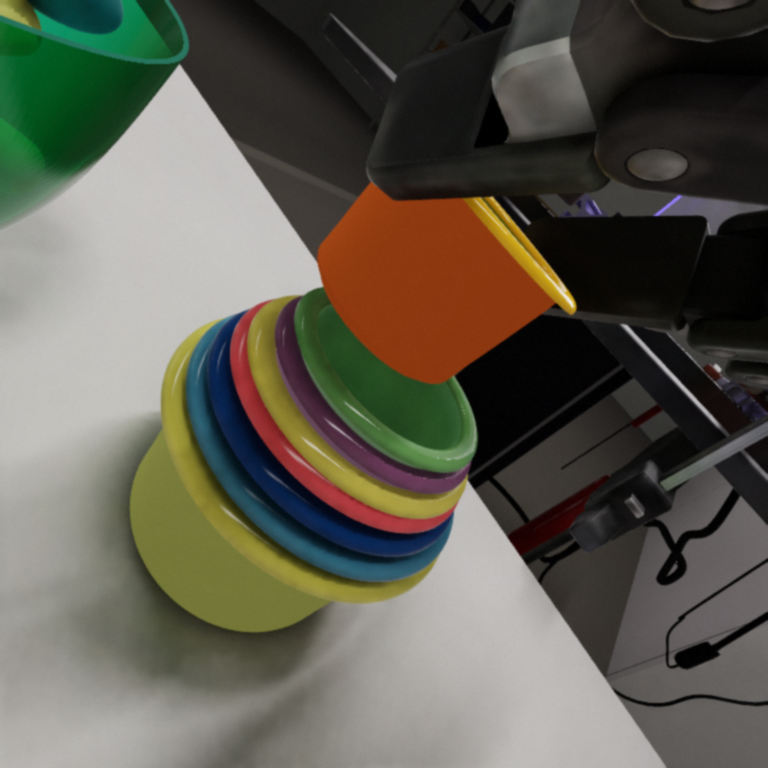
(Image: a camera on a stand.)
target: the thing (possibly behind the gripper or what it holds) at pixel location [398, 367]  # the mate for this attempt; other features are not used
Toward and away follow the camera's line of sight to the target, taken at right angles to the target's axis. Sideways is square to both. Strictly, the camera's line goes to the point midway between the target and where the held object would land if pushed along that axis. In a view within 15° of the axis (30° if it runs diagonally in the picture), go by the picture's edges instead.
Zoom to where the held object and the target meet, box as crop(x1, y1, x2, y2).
crop(140, 140, 580, 580)
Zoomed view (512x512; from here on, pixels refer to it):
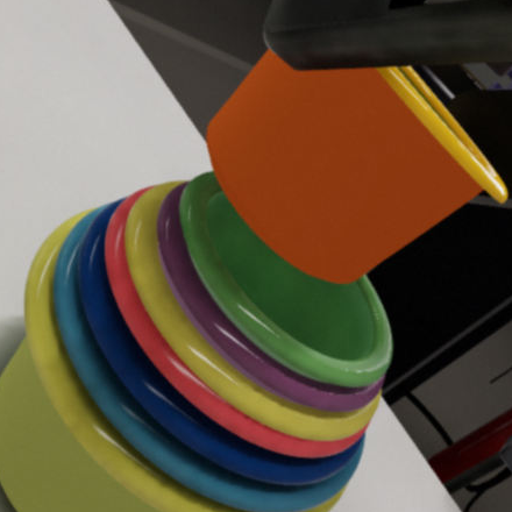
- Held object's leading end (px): (281, 206)
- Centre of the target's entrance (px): (300, 264)
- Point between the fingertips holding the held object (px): (373, 88)
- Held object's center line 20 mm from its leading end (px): (355, 136)
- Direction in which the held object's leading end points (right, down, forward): [-0.69, 0.58, 0.43]
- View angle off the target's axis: 64.9°
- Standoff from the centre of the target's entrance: 5.8 mm
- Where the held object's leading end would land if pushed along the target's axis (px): (263, 225)
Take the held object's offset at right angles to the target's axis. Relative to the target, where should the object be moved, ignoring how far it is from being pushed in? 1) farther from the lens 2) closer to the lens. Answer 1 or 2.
2
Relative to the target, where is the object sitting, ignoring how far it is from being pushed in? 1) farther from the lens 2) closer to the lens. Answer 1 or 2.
1
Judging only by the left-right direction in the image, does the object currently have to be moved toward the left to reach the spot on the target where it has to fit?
No
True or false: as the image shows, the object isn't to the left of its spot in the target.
False
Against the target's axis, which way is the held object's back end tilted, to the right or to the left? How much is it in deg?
3.9° right
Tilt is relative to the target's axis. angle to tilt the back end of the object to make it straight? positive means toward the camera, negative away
+1.9°
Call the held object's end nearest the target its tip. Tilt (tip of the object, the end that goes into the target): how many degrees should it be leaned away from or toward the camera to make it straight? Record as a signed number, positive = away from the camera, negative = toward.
1.9°
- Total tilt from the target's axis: 4.4°
